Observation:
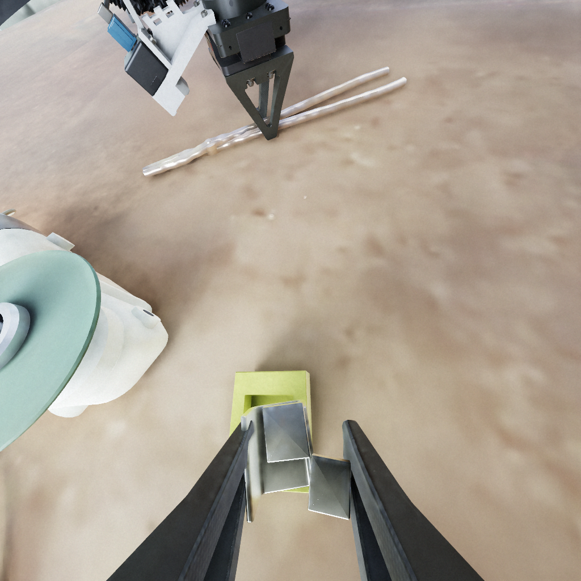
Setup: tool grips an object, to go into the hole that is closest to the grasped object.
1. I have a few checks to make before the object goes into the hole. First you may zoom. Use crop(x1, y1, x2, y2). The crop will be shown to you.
crop(220, 320, 400, 500)
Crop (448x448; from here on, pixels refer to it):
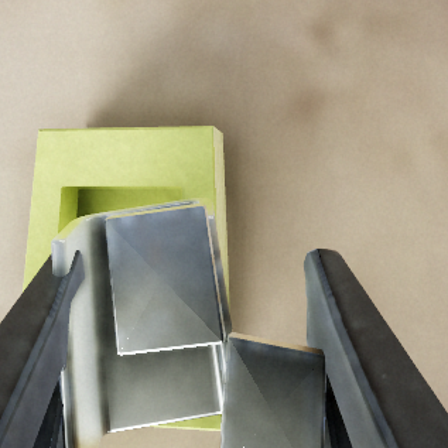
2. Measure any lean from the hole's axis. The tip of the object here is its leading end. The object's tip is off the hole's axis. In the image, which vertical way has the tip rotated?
Up
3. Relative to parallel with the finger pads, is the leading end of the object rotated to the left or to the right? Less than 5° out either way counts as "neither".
neither
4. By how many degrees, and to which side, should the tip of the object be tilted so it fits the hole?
7° to the right
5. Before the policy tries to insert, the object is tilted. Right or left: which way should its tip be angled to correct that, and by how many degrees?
Right, 7 degrees
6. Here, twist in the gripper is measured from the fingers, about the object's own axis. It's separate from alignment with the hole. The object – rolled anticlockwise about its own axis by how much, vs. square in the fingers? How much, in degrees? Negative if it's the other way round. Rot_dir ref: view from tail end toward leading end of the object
9
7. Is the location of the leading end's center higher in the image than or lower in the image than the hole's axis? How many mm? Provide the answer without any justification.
Lower, 2 mm
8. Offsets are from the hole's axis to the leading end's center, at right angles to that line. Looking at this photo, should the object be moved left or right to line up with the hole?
It should be moved left.
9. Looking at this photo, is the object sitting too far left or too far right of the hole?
It's sitting too far right.
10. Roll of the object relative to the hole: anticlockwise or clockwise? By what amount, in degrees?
Anticlockwise, 8°
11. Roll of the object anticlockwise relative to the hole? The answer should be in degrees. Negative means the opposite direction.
8
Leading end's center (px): (154, 305)
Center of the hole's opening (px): (117, 275)
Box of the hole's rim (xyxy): [46, 186, 183, 381]
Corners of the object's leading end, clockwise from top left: (79, 215), (206, 195), (237, 404), (95, 427)
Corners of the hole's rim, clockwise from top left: (61, 186), (181, 186), (183, 381), (46, 374)
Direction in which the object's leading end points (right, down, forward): [0.03, 0.32, 0.95]
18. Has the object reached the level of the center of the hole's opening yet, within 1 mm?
No
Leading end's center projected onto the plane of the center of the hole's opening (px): (166, 288)
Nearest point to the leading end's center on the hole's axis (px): (99, 289)
